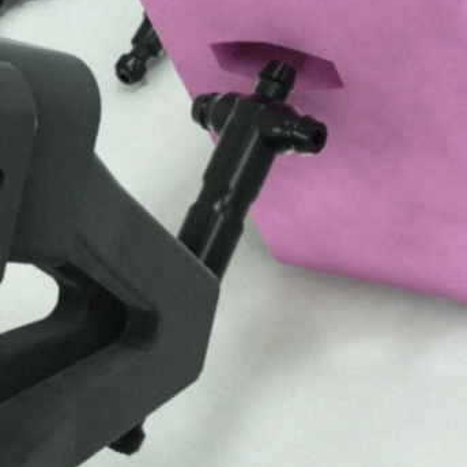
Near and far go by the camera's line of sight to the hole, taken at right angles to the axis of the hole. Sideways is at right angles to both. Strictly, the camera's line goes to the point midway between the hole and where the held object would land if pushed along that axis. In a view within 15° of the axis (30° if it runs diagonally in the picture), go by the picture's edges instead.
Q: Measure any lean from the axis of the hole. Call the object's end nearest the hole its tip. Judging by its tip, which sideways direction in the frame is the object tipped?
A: Left
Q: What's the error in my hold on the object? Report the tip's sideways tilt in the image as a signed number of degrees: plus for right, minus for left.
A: -12°
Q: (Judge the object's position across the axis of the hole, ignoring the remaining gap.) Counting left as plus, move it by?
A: 0.9 mm
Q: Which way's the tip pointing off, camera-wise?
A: Toward the camera.
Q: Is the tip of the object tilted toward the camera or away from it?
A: toward
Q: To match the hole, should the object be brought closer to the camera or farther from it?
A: Farther
